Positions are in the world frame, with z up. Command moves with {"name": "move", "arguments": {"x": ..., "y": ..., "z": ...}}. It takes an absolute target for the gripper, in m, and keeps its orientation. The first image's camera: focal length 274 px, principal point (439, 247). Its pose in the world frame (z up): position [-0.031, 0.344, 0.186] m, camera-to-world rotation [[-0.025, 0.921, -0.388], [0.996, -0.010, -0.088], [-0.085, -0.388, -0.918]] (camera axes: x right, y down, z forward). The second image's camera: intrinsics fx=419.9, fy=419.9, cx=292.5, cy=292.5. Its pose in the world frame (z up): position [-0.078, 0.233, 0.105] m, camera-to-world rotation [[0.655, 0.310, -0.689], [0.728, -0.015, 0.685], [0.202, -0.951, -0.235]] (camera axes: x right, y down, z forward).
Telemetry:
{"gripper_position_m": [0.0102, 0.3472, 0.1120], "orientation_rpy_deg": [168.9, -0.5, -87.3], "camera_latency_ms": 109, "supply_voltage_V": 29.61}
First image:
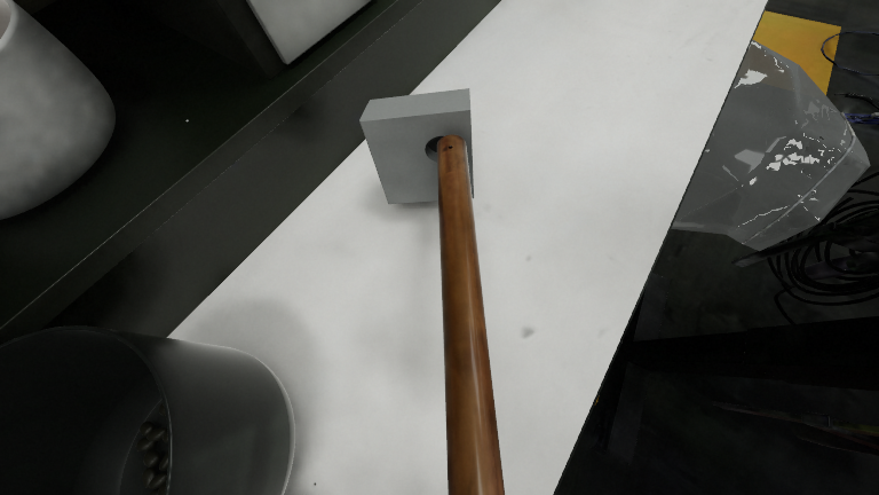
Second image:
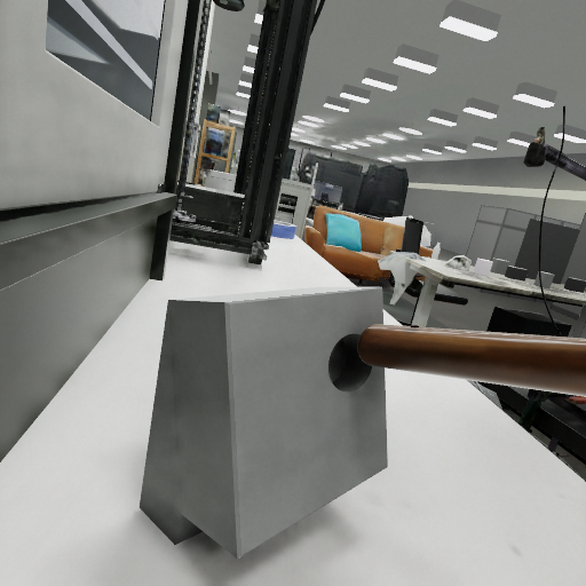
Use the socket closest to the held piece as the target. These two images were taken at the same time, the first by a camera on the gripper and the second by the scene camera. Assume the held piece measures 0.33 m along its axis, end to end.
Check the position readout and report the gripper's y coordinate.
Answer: 0.3472

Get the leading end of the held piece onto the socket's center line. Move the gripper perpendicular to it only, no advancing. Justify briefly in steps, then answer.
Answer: Now at [0.0102, 0.3472, 0.1120]
Move by [0.0016, -0.0052, -0.0051]
x: 0.0102 + 0.0016 = 0.0118
y: 0.3472 - 0.0052 = 0.3420
z: 0.1120 - 0.0051 = 0.1069
Answer: {"name": "move", "arguments": {"x": 0.0118, "y": 0.3420, "z": 0.1069}}

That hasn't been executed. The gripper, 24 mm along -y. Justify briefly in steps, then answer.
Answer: Now at [0.0102, 0.3472, 0.1120]
Move by [0.0000, -0.0240, 0.0000]
x: 0.0102 + 0.0000 = 0.0102
y: 0.3472 - 0.0240 = 0.3232
z: 0.1120 + 0.0000 = 0.1120
Answer: {"name": "move", "arguments": {"x": 0.0102, "y": 0.3232, "z": 0.1120}}

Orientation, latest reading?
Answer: [168.9, -0.5, -87.3]
